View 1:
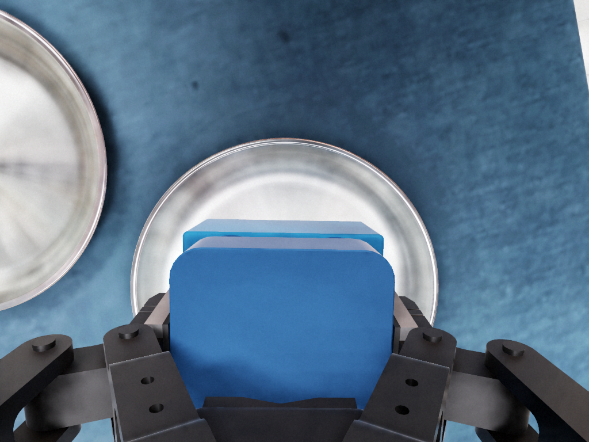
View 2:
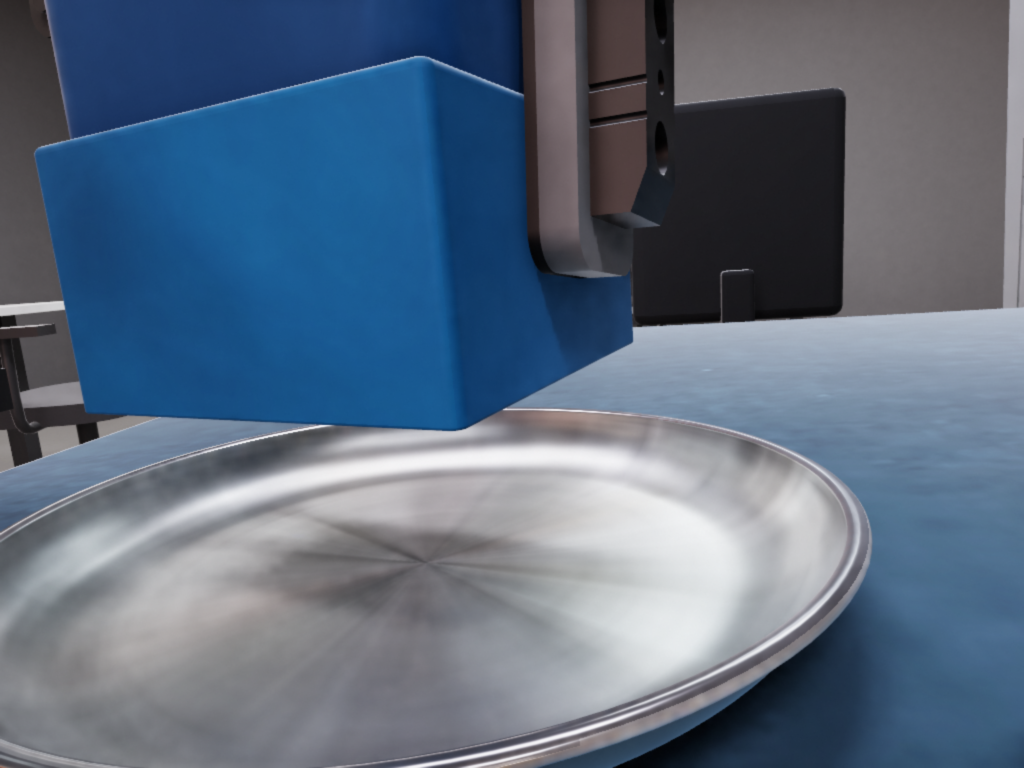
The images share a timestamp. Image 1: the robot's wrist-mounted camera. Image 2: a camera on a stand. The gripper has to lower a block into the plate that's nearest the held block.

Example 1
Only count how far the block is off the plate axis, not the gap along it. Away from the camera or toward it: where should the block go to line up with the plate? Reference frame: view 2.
Away from it
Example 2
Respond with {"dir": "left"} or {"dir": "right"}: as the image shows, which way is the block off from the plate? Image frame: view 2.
{"dir": "left"}
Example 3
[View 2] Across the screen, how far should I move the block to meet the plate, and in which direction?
3 mm to the right
